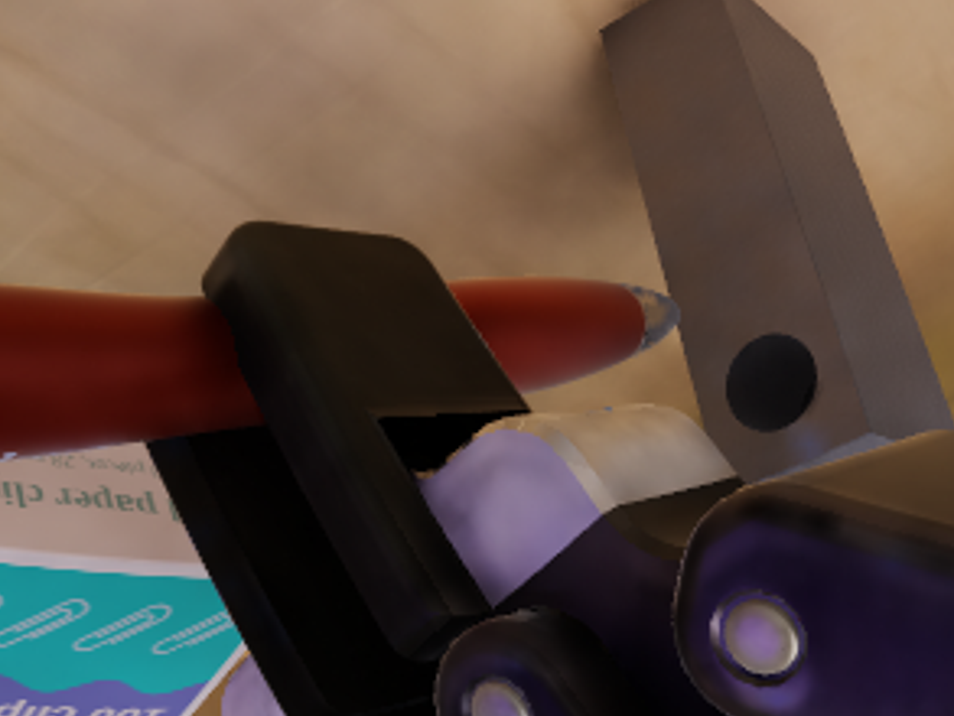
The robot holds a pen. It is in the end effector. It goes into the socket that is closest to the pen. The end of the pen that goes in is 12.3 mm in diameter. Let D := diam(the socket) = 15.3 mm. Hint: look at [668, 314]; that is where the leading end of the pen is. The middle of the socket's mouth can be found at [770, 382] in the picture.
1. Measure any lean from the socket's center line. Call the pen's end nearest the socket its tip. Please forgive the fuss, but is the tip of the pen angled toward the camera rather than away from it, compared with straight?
No
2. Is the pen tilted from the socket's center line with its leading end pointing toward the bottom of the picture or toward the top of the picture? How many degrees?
15° up
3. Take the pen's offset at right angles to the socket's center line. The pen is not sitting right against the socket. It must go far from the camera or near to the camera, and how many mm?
Near to the camera, by 2.4 mm.
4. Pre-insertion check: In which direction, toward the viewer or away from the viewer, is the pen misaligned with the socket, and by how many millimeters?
Away from the viewer, 2.4 mm
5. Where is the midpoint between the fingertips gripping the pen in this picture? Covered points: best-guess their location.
[262, 309]
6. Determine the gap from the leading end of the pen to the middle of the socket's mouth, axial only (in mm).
27.8
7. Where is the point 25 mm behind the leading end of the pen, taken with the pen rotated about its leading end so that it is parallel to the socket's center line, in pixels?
[555, 261]
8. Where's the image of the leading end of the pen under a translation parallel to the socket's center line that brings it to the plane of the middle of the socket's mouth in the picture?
[766, 357]
